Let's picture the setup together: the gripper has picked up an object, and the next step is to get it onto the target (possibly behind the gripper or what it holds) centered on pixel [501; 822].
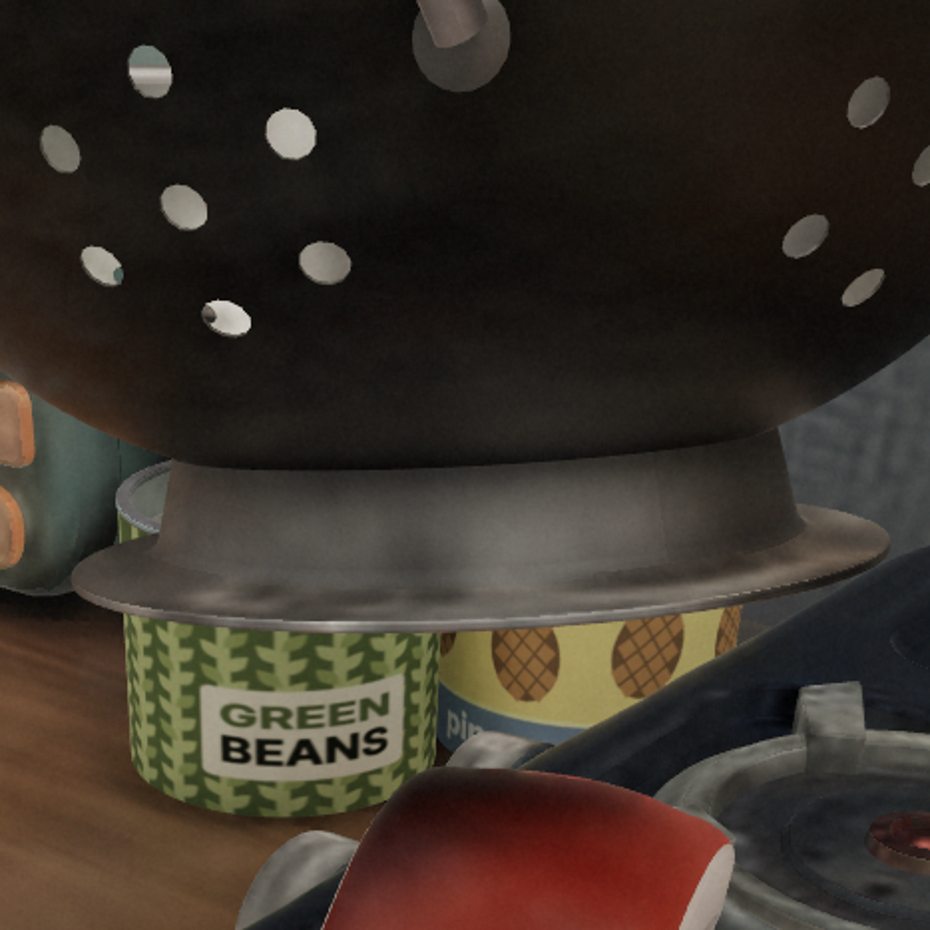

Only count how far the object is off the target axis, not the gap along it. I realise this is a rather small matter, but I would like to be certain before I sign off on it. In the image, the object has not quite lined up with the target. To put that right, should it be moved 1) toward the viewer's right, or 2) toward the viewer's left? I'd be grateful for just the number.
1
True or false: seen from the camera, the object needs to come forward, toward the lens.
True
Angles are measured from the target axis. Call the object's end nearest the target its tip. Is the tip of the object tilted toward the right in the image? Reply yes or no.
yes
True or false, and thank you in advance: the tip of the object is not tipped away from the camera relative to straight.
True
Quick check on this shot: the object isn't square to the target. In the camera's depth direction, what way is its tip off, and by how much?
Toward the camera, 10°
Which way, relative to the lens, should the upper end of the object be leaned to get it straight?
Toward the lens
